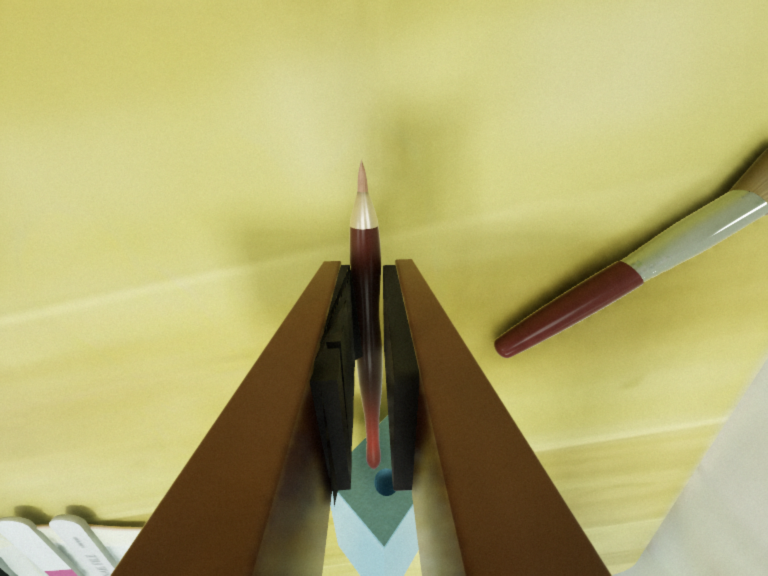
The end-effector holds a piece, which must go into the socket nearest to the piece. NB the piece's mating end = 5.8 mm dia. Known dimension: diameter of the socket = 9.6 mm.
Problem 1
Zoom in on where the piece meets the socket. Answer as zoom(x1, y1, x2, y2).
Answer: zoom(320, 400, 430, 510)
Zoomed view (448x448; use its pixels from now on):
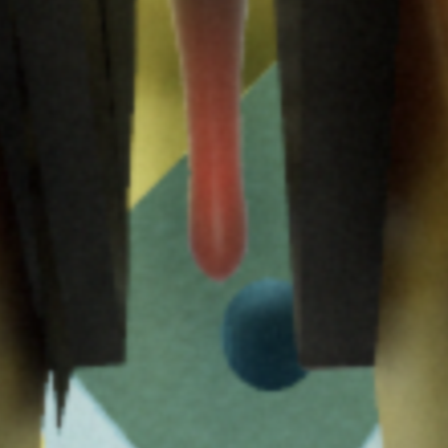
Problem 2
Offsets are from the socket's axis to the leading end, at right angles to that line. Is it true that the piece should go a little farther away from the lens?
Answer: No
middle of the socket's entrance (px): [271, 332]
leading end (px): [220, 278]
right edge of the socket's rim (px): [321, 330]
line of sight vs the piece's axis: 27.1°
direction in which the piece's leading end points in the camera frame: [0.01, 0.88, 0.48]
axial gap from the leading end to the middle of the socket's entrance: 2 mm
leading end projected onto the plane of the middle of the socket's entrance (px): [220, 291]
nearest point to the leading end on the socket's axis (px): [271, 319]
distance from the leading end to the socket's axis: 6 mm
